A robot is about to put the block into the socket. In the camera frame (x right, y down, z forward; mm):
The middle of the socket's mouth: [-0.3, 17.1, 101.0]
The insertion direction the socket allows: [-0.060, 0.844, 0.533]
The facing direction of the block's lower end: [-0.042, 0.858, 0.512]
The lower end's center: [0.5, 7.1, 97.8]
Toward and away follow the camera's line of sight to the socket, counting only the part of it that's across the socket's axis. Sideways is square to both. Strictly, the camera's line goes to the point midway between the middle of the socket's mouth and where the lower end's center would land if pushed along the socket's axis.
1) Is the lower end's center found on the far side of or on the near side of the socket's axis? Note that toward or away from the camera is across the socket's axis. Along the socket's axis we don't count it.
far side
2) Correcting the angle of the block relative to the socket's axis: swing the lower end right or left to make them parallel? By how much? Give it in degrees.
1 deg left
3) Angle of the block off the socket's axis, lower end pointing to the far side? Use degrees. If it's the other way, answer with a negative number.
-1
